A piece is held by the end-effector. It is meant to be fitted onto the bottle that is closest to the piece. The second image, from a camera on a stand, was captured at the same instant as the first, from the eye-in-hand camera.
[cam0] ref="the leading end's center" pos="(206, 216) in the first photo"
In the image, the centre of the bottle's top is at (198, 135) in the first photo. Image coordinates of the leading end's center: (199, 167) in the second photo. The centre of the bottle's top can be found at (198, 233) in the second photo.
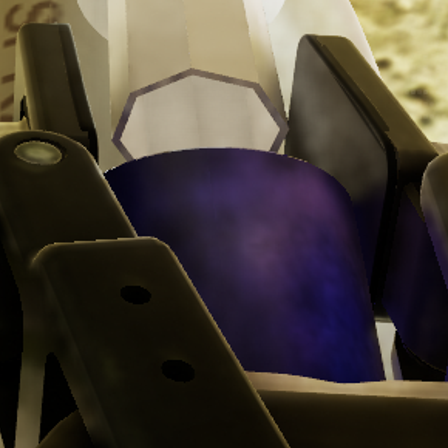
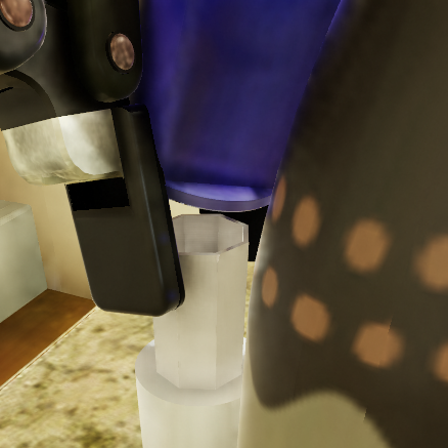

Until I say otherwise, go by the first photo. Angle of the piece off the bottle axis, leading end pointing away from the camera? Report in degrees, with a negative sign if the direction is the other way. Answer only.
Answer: -15

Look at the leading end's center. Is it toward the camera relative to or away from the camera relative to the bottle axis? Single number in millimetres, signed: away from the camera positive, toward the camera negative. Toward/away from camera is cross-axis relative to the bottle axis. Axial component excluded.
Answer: 0.4

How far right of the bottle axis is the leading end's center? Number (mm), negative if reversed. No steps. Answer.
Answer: -0.2

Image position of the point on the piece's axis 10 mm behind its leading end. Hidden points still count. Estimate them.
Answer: (215, 293)

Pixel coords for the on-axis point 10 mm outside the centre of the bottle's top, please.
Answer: (204, 189)

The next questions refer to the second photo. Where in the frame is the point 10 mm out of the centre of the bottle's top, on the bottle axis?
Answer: (198, 188)

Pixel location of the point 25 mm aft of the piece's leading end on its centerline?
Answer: (233, 30)

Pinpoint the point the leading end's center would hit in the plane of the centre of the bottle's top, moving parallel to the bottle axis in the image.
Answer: (200, 233)

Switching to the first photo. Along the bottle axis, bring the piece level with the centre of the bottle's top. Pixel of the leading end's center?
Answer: (197, 137)

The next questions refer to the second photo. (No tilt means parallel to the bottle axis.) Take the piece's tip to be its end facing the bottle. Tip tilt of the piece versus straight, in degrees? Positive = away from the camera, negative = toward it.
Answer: +7°

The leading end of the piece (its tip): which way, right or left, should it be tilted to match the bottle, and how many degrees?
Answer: Right, 14°

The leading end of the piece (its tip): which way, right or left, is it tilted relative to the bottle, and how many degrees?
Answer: Left, 14°
